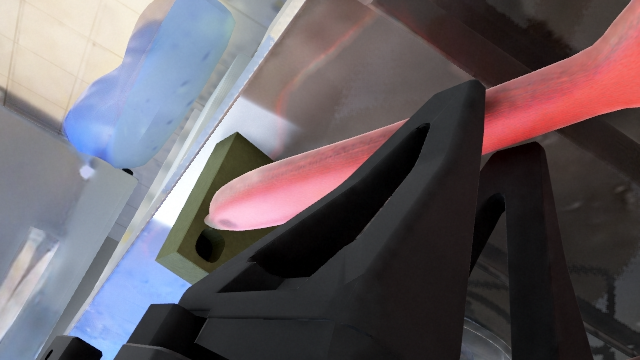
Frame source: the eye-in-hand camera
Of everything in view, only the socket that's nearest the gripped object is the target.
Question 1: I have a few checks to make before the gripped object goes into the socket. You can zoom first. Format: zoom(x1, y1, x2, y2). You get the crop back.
zoom(160, 170, 280, 290)
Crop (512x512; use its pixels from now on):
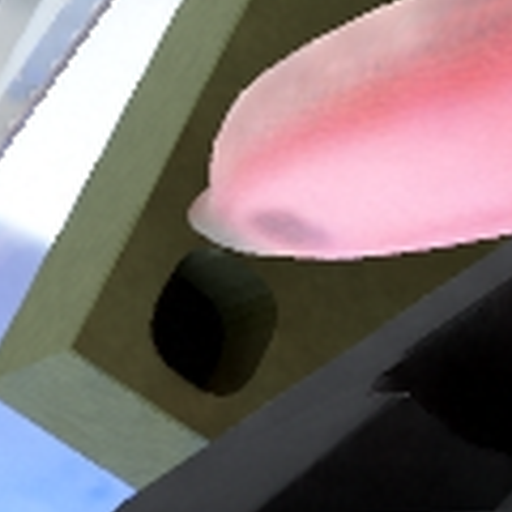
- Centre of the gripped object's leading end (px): (209, 215)
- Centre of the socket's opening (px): (215, 320)
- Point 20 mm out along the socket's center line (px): (324, 278)
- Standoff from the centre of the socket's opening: 3 mm
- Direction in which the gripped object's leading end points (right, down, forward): [-0.58, 0.21, 0.79]
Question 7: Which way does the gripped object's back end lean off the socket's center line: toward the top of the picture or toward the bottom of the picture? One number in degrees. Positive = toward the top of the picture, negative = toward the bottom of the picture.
-2
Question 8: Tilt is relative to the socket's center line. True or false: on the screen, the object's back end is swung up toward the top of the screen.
False
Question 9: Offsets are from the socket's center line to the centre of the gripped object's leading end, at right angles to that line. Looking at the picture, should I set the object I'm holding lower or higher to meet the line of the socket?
lower
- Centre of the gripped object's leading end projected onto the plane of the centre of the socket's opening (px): (193, 222)
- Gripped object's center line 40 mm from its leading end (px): (406, 145)
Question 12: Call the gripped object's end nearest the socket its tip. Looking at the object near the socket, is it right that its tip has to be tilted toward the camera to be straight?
Yes
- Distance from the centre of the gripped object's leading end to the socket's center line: 10 mm
